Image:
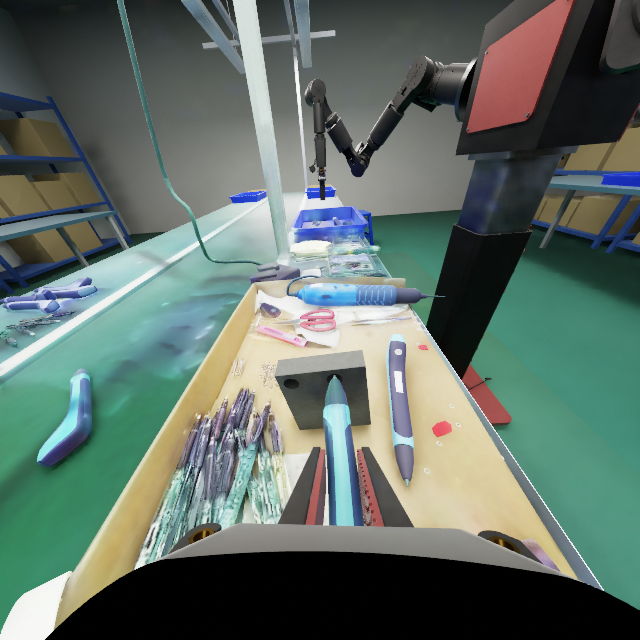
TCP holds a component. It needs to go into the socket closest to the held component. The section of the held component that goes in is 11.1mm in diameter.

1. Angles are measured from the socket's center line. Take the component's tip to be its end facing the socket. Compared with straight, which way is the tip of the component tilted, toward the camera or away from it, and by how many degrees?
Toward the camera, 4°
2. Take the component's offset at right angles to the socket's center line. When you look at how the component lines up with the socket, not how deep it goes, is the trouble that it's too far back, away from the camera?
No
